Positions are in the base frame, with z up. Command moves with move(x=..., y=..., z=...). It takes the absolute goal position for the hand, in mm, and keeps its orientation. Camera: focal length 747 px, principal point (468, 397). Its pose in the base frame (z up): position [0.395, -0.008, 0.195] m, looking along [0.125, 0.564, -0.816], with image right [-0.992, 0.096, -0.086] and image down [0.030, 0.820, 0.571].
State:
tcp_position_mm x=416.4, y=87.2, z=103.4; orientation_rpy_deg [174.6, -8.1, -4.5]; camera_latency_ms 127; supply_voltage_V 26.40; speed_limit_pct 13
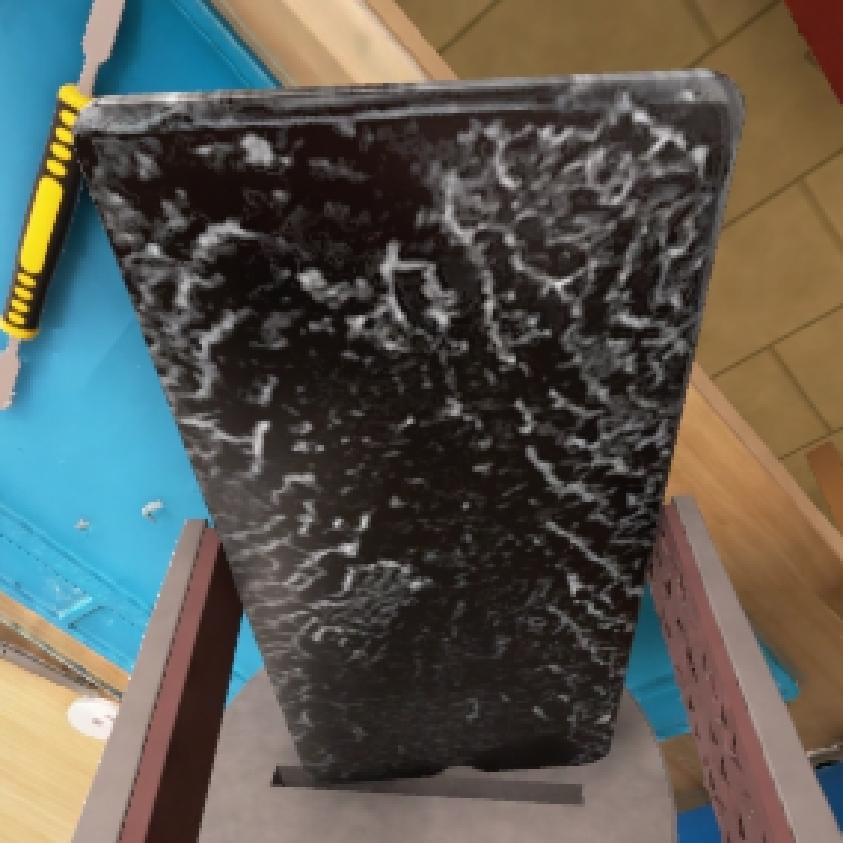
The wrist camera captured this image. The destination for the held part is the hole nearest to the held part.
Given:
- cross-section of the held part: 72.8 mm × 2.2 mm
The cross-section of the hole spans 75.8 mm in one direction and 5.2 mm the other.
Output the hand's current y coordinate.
87.2 mm
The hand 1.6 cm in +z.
move(x=416.4, y=87.2, z=119.4)
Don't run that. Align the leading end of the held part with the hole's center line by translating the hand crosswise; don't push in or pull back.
move(x=424.1, y=86.7, z=107.1)
